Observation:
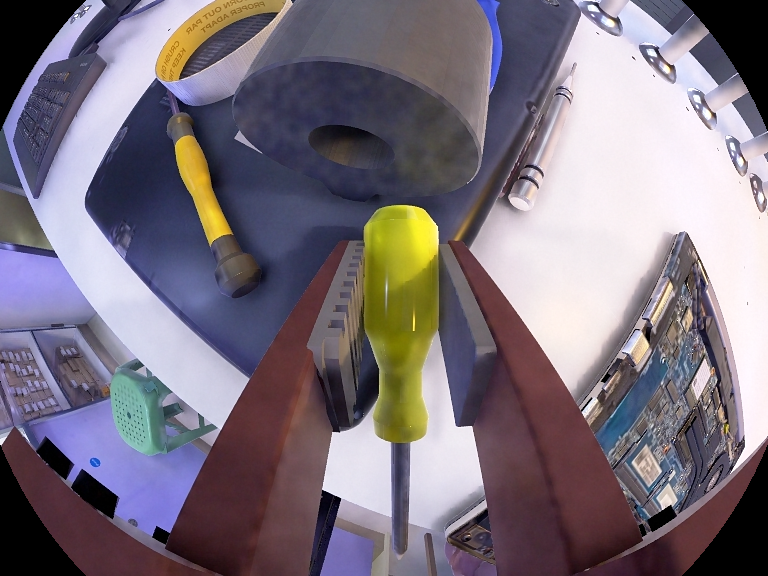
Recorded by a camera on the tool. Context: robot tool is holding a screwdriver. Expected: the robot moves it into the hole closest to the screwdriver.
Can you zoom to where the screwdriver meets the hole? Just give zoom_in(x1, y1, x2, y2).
zoom_in(230, 20, 700, 490)
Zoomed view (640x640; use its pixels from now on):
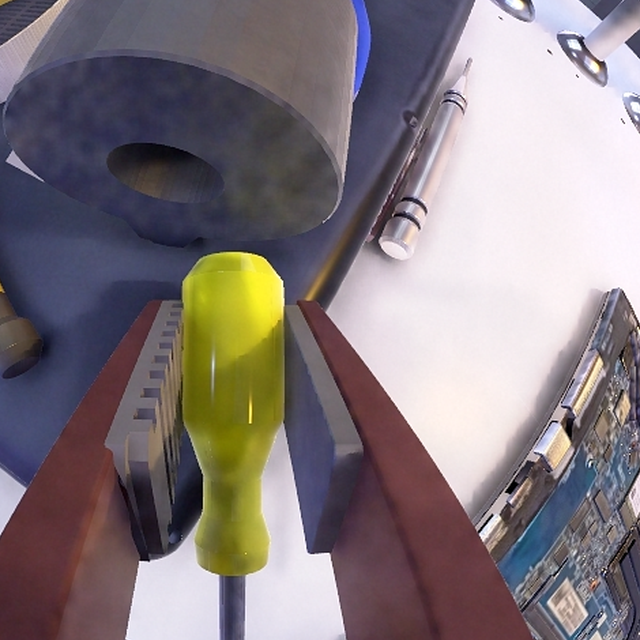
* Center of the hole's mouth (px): (164, 176)
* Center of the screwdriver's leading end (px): (232, 262)
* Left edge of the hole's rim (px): (106, 164)
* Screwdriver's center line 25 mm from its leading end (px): (233, 395)
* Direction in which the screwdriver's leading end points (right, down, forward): [0.00, -1.00, 0.04]
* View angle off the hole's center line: 64 degrees
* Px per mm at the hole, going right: 5.8
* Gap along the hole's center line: 0.0096 m
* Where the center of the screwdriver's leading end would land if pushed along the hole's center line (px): (242, 217)
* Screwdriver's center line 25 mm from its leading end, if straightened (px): (201, 391)
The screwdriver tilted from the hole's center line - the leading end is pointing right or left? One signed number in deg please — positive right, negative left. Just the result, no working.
-13
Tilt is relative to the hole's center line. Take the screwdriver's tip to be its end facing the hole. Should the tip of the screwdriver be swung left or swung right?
It should be swung right.
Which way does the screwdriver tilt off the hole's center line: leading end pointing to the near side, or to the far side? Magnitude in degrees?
3 degrees to the far side
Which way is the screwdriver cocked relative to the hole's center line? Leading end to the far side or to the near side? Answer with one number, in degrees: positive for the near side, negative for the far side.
-3
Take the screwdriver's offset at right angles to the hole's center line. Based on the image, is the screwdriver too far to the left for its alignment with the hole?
No
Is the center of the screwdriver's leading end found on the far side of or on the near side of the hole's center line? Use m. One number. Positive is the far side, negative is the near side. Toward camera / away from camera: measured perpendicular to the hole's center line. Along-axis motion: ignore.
0.0092
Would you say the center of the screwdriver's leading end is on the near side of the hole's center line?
No
